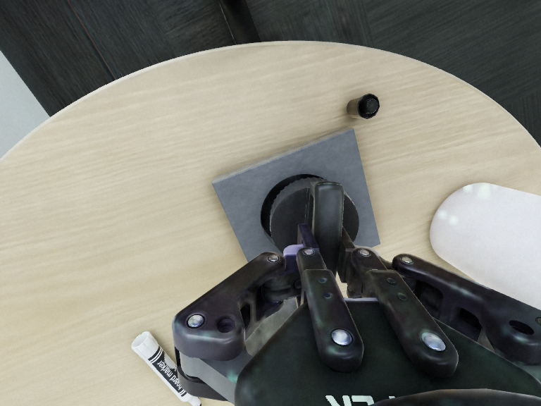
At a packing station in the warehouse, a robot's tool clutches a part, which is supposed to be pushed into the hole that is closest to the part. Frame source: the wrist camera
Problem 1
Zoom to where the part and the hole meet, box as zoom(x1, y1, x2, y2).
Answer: zoom(210, 130, 400, 320)
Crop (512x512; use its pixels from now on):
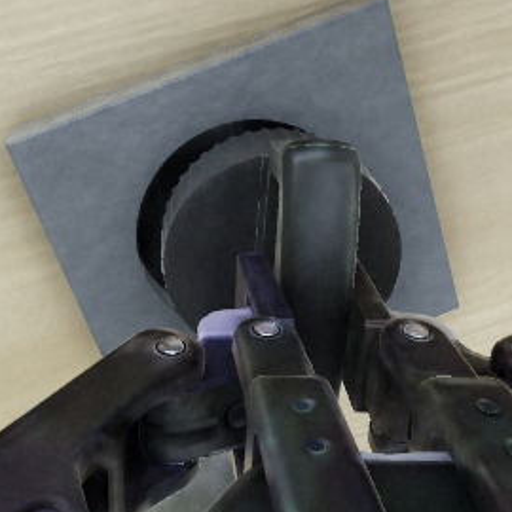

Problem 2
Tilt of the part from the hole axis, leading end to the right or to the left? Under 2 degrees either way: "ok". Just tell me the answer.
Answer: Right

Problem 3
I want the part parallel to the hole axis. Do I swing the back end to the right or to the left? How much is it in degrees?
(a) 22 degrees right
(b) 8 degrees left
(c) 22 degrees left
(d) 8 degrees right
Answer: d

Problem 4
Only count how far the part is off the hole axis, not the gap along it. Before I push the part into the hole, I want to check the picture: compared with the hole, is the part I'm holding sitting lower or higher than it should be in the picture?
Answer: higher

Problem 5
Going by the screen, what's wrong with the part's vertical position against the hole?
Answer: It's high

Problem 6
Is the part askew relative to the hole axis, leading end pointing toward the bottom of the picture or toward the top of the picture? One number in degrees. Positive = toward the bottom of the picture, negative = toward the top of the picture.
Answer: -4

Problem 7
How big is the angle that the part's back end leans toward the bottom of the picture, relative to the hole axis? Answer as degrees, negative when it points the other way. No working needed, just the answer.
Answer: +4
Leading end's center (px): (271, 232)
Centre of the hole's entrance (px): (248, 230)
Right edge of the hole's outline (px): (356, 225)
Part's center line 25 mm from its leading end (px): (283, 270)
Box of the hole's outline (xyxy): [136, 119, 356, 331]
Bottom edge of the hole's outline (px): (244, 331)
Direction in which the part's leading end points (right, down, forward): [0.01, -0.38, 0.93]
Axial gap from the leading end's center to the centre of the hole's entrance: 6.4 mm
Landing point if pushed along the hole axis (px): (265, 225)
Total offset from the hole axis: 5.7 mm
